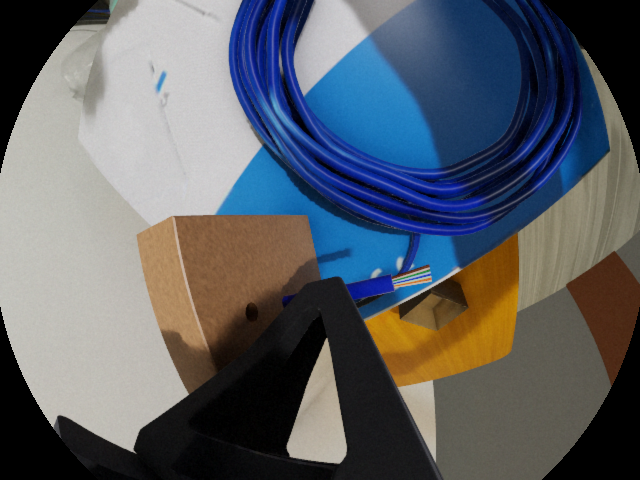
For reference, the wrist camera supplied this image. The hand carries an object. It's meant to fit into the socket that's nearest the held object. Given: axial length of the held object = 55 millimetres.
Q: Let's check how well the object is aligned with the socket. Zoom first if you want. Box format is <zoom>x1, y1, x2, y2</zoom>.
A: <zoom>220, 260, 320, 360</zoom>
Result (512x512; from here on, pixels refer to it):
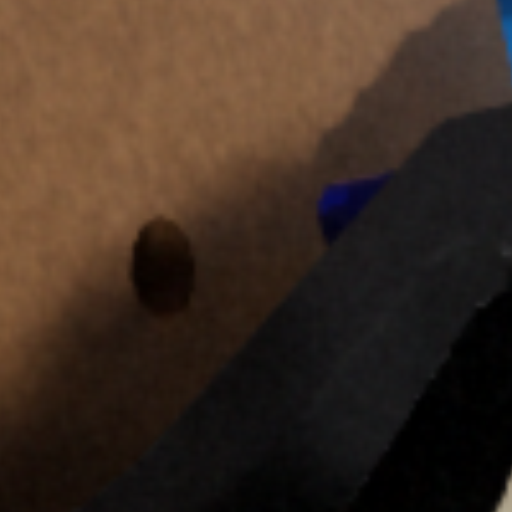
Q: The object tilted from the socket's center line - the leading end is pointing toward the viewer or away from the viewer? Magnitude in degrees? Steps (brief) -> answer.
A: Leading end at (340, 219)
10 mm back along its center line: (453, 201)
If it were straight, that would be at (458, 209)
The difference has a component of 3.7 px toward the viewer
At about 5.44 px/mm, that's 3.7 / 5.44 = 0.7 mm
Its back end leans asin(0.7 / 10) = 4° that way, so its leading end points away from the viewer
Answer: away, 4 degrees
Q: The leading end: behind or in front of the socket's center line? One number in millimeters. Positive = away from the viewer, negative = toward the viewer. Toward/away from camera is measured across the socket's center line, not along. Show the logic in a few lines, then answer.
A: Leading end at (340, 219), socket at (163, 268)
Gap along the axis ≈ 11.0 mm
Pushed straight in, it lands at (225, 227)
Its miss has a component of 64.9 px away from the viewer
Scale that way ≈ 7.46 px/mm
Offset = 64.9 / 7.46 = 8.7 mm
Answer: +8.7
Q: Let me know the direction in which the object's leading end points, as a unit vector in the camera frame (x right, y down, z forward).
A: [-0.90, 0.26, 0.36]
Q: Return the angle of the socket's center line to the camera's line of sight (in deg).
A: 52 degrees
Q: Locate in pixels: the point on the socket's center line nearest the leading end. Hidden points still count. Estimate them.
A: (284, 264)
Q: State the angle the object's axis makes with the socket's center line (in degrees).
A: 5 degrees
